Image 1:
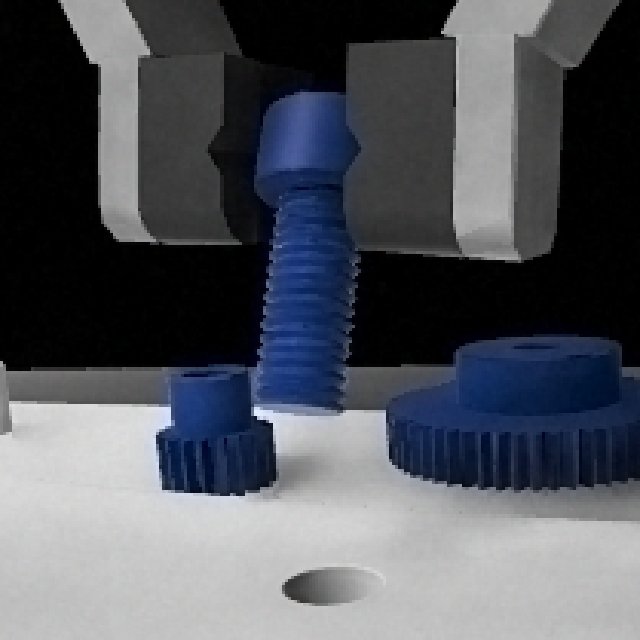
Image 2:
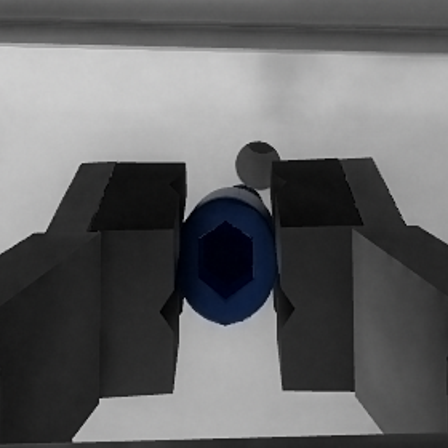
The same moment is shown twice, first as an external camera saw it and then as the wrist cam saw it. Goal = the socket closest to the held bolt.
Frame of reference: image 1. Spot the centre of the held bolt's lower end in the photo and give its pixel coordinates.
(298, 410)

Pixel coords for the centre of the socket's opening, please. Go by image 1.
(332, 583)

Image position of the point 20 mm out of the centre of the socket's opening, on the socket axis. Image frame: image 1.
(314, 366)

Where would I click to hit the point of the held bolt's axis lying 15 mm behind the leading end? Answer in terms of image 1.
(316, 248)

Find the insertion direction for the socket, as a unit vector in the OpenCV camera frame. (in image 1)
[0.06, 0.98, 0.19]

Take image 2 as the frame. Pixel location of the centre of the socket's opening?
(258, 165)

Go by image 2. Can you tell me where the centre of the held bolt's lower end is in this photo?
(241, 212)

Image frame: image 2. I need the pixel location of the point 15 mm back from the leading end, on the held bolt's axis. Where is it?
(234, 233)

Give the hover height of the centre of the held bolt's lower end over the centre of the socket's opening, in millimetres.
16

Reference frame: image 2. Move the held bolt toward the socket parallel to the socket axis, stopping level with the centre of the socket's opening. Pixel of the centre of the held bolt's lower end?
(248, 163)

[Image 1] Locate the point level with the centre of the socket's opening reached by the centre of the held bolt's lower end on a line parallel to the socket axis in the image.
(314, 579)

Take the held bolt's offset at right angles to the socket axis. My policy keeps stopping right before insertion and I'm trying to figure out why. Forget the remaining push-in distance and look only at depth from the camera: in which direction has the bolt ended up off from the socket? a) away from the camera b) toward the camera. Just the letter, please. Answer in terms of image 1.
a

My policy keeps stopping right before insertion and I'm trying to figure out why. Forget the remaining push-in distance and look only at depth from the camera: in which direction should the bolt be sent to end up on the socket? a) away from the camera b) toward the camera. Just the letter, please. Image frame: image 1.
b

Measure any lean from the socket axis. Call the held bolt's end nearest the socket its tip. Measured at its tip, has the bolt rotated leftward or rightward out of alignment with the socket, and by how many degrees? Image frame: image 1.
Leftward, 10°

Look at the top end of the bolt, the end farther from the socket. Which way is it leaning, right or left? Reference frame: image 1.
Right

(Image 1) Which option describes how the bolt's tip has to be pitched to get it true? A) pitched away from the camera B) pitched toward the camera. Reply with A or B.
A

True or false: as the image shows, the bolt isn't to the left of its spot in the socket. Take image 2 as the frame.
False

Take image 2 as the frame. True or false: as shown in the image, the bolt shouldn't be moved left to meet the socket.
True
